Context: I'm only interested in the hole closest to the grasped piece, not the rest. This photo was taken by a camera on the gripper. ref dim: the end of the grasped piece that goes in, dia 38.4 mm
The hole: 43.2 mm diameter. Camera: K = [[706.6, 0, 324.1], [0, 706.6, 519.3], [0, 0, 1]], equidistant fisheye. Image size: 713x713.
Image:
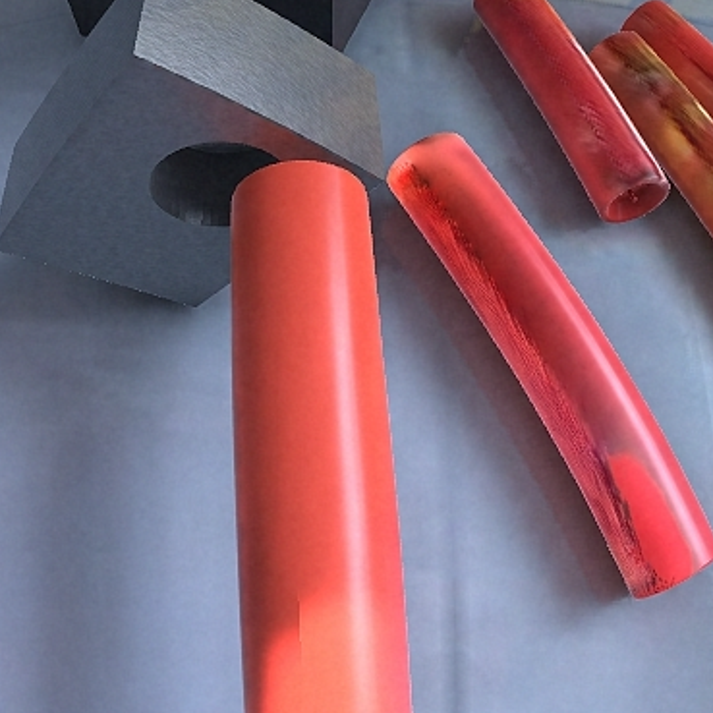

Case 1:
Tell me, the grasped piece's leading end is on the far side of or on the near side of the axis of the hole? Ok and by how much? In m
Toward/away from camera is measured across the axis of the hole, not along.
near side, 0.0093 m
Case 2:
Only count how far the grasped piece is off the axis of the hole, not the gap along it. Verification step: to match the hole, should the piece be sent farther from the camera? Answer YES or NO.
YES
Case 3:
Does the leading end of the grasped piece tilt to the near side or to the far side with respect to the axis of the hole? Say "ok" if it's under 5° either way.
ok
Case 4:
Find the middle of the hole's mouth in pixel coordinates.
[220, 187]
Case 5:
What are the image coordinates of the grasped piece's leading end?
[299, 200]
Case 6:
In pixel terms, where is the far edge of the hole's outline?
[222, 227]
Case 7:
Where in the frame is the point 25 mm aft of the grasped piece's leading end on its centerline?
[302, 274]
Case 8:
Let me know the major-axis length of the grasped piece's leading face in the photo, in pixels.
135 px
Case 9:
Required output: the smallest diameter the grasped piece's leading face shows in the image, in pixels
79 px
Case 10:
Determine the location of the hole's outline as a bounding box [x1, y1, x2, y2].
[148, 141, 291, 226]
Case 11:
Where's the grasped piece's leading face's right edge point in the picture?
[366, 202]
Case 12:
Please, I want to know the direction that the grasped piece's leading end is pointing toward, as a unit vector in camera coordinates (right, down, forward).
[-0.04, -0.98, 0.19]
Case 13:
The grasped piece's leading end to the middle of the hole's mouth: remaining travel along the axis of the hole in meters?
0.0123 m
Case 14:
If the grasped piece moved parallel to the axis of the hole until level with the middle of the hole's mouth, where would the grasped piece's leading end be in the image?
[298, 168]
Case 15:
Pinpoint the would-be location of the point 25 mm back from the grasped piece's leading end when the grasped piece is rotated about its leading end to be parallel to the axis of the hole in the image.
[301, 274]
